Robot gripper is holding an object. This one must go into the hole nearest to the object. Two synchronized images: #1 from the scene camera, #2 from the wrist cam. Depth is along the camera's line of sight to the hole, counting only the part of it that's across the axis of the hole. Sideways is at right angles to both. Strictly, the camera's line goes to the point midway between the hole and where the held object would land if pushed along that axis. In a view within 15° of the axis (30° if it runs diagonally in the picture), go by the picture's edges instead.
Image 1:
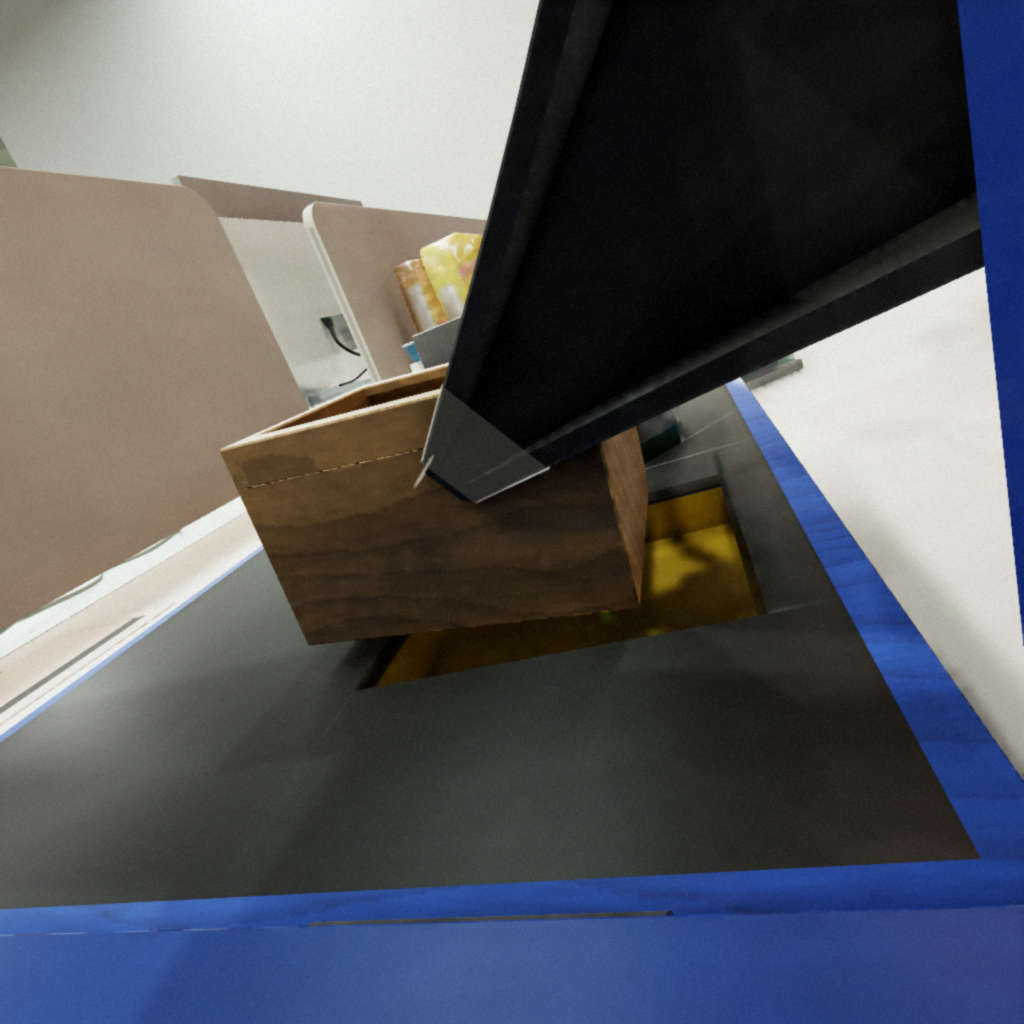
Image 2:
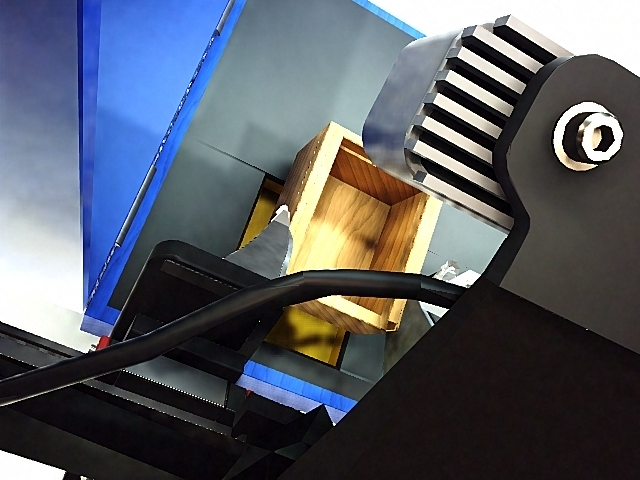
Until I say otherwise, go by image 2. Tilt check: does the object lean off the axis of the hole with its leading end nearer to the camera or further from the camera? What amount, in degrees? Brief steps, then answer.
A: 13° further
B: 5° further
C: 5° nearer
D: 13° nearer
If it were straight, the object would be seen about 28° from end-on
It's seen about 23° from end-on
Its tail end leans 28 - 23 = 5° nearer to the camera, so its leading end points further from the camera
So: B

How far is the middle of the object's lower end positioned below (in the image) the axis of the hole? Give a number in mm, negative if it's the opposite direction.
-4.2

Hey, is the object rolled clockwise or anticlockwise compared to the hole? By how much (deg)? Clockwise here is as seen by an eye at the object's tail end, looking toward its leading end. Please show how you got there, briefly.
Across its leading end, its midline runs from (271, 216) to (379, 268)
Matched to the hole, that would run from (270, 217) to (379, 267)
So it's rolled about 1° clockwise
So: 1° clockwise

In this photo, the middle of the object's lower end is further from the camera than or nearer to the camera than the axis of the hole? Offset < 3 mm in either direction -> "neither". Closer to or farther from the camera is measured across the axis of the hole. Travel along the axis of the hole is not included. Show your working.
Image 2: leading end at (326, 242), hole at (302, 269)
Image 1: leading end at (497, 558), hole at (562, 567)
Let g be the gap along the axis, d the offset away from image 2's camera, and s the offset downward in image 2
s ≈ -4.2 mm
In image 2 it looks 12.7 mm out along the axis: 0.41 g + 0.91 d + 0.02 s = 12.7
In image 1 it looks 5.8 mm out along the axis: 0.92 g + 0.34 d + 0.22 s = 5.8
Solving: g = 2.5 mm, d = 12.9 mm
So: Further
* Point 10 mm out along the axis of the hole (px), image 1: (542, 515)
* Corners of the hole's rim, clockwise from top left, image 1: (457, 544), (722, 473), (764, 612), (356, 689)
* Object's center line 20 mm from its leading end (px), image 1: (464, 455)
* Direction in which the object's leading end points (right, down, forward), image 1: [0.27, 0.91, 0.33]
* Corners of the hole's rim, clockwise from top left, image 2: (266, 173), (380, 228), (339, 369), (210, 319)
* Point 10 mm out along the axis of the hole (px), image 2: (312, 264)
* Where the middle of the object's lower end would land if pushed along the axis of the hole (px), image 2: (323, 244)
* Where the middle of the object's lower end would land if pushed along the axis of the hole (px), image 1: (502, 570)
